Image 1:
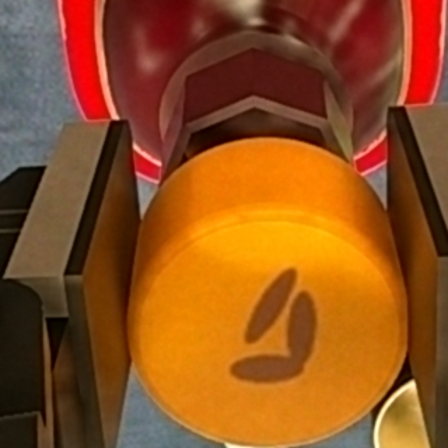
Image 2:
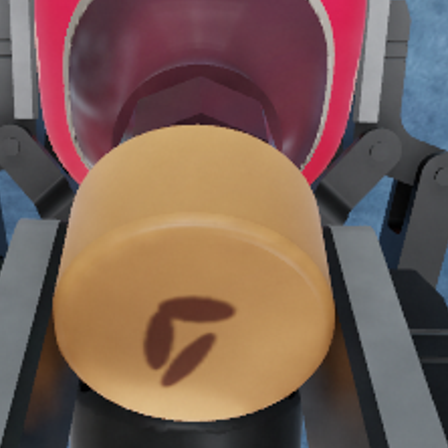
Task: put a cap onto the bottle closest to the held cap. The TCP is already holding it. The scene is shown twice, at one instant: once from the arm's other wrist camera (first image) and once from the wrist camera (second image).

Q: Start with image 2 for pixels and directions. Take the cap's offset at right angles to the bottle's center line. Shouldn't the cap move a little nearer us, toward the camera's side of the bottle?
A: No
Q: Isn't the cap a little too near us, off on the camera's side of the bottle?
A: Yes
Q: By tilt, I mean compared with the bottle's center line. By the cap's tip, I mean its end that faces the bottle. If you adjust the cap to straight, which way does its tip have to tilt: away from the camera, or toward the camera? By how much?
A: Away from the camera, 6 degrees
